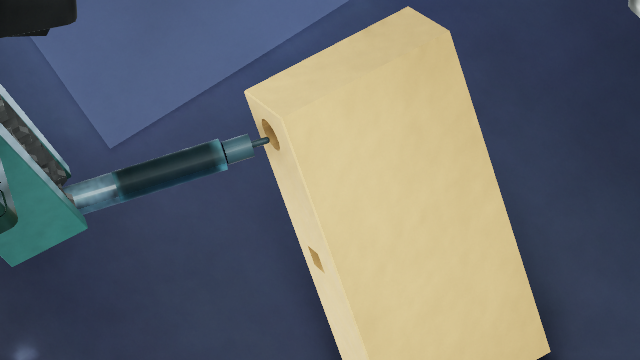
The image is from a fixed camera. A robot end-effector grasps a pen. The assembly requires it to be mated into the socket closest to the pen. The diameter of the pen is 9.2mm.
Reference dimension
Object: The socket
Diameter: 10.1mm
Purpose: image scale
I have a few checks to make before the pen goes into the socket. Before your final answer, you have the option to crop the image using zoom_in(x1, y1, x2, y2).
zoom_in(150, 80, 320, 250)
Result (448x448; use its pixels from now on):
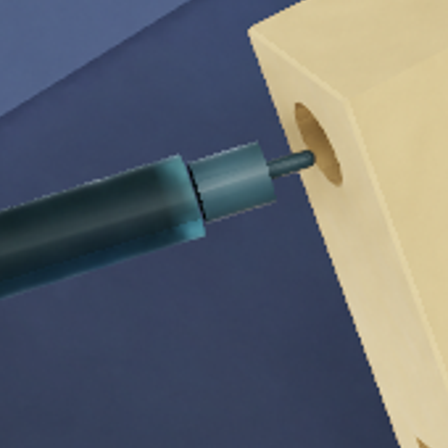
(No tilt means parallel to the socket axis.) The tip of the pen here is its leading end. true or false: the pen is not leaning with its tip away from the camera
true
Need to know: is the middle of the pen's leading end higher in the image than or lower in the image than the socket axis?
lower
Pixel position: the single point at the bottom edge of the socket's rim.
(340, 186)
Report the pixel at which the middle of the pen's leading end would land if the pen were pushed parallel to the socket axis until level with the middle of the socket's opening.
(318, 154)
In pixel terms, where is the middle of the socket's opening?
(318, 144)
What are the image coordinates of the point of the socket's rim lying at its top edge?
(296, 102)
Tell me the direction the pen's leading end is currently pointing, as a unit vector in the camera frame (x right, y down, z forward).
[0.95, -0.30, 0.10]
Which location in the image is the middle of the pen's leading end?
(315, 156)
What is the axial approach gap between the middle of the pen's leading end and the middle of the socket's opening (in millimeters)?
0.4 mm
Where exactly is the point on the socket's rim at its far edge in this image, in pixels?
(307, 149)
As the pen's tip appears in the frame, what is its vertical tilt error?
Tip tilted down
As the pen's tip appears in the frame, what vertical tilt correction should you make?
Tip tilted up
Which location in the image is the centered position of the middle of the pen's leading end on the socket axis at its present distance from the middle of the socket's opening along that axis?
(314, 146)
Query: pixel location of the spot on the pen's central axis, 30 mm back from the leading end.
(48, 240)
